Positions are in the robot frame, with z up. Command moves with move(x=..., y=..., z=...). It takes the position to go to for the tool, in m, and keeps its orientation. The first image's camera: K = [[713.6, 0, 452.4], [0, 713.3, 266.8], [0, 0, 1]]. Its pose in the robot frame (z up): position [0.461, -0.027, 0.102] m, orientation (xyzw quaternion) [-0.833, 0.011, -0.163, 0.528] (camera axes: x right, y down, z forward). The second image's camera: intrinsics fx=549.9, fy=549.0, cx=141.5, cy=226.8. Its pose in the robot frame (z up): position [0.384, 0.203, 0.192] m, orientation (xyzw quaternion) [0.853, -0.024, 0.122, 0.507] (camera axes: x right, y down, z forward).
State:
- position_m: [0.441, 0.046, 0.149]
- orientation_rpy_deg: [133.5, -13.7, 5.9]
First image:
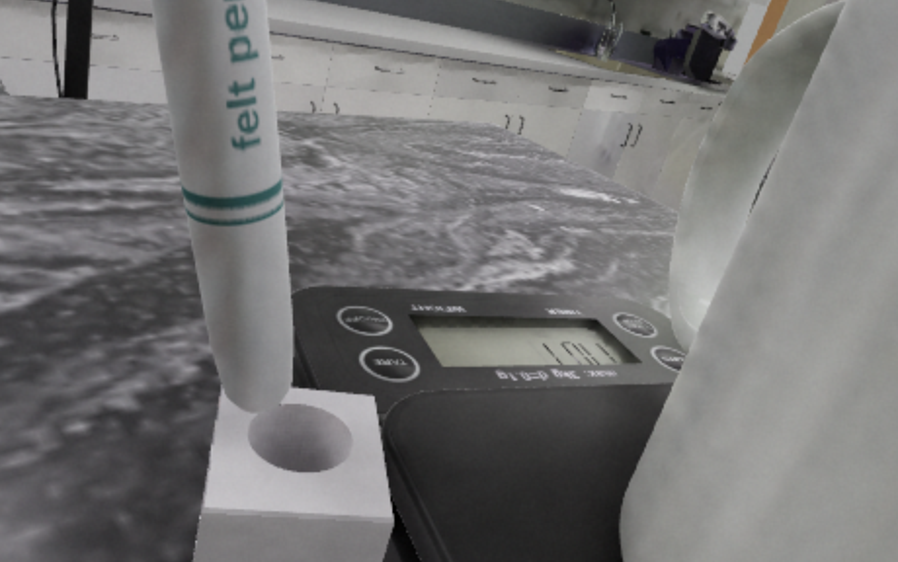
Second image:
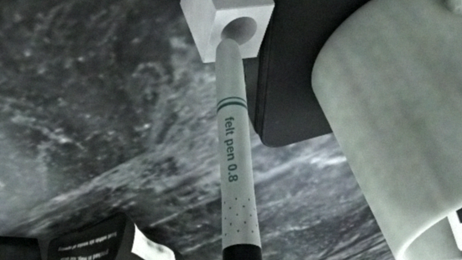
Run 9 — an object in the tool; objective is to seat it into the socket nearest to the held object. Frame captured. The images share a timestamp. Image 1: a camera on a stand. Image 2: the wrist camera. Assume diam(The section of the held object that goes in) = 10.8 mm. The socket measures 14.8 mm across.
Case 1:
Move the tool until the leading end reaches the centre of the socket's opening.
move(x=0.447, y=0.046, z=0.144)
